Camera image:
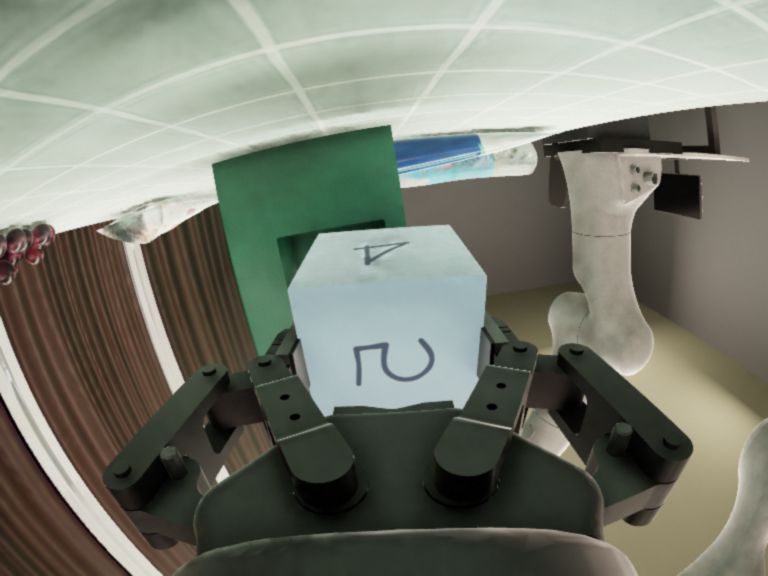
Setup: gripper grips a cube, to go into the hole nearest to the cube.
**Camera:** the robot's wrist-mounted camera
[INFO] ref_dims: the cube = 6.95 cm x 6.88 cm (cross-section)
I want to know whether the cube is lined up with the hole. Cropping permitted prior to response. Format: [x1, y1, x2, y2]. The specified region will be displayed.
[180, 30, 530, 380]
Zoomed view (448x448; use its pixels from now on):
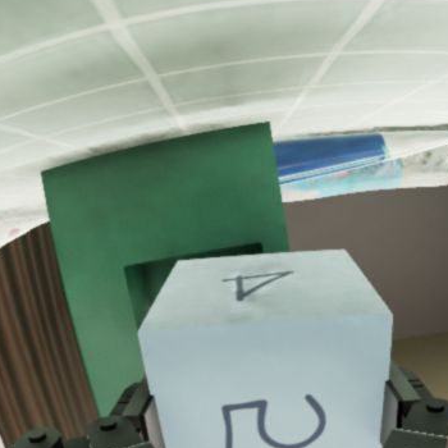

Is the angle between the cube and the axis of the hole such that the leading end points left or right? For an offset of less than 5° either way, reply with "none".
none

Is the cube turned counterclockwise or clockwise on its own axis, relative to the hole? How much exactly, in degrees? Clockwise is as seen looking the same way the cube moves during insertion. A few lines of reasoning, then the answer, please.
Across its leading end, its midline runs from (187,335) to (345,324)
Matched to the hole, that would run from (188,341) to (345,318)
So it's rolled about 5° clockwise
Answer: clockwise, 5°

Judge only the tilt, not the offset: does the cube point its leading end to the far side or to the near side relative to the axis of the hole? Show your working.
If it were straight, the cube would be seen about 17° from end-on
It's seen about 25° from end-on
Its back end leans 25 - 17 = 8° to the far side, so its leading end points to the near side
Answer: near side

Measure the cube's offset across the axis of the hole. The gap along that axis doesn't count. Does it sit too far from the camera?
No.

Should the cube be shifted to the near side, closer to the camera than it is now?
No

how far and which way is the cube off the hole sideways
29.8 mm right

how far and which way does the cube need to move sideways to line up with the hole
29.8 mm left
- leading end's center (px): (266,330)
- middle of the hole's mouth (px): (203,321)
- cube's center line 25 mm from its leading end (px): (268,357)
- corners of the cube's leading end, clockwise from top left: (176,260), (345,248), (344,391), (197,401)
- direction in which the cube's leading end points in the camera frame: [-0.01, -0.41, 0.91]
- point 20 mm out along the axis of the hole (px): (198,333)
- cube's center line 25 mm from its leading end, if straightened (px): (267,349)
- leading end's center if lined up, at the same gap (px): (195,341)
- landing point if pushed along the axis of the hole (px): (264,311)
